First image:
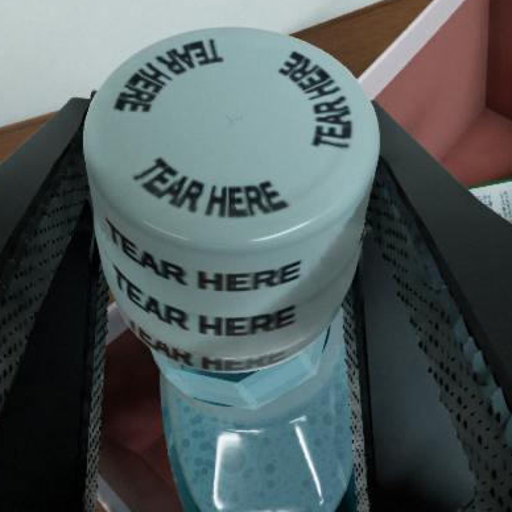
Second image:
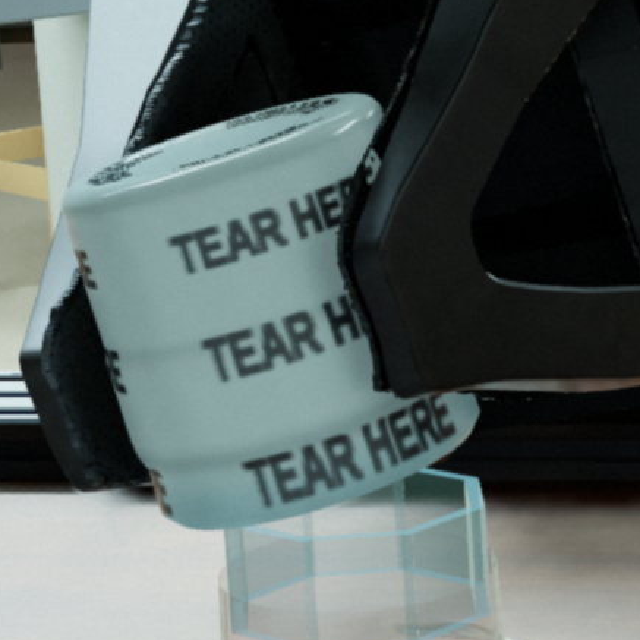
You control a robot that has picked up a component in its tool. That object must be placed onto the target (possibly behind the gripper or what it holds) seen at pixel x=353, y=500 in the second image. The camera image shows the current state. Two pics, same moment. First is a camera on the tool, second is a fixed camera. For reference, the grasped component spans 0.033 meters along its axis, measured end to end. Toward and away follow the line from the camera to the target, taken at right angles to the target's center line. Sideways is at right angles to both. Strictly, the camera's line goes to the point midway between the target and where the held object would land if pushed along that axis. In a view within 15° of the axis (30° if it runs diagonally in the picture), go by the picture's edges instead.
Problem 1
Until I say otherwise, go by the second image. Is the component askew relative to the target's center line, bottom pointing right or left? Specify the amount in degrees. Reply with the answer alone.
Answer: Right, 14°
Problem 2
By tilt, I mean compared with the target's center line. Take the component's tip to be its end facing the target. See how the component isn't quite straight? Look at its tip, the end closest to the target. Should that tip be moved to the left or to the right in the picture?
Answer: Left
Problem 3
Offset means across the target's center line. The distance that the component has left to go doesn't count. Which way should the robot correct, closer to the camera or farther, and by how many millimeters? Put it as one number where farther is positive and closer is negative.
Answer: +3 mm
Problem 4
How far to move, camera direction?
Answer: 3 mm away from the camera.
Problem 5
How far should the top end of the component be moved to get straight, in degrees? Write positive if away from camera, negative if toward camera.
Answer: -2°
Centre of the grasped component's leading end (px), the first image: [229, 270]
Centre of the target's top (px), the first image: [227, 304]
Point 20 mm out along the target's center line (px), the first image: [189, 244]
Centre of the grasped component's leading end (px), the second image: [323, 469]
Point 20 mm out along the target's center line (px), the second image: [339, 296]
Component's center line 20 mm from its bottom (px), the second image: [258, 270]
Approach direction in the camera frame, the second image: [0.05, 0.95, 0.29]
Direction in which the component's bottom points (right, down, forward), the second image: [0.29, 0.92, 0.26]
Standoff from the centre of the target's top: 0.4 cm
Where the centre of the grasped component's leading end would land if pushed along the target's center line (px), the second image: [326, 509]
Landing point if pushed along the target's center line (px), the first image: [235, 281]
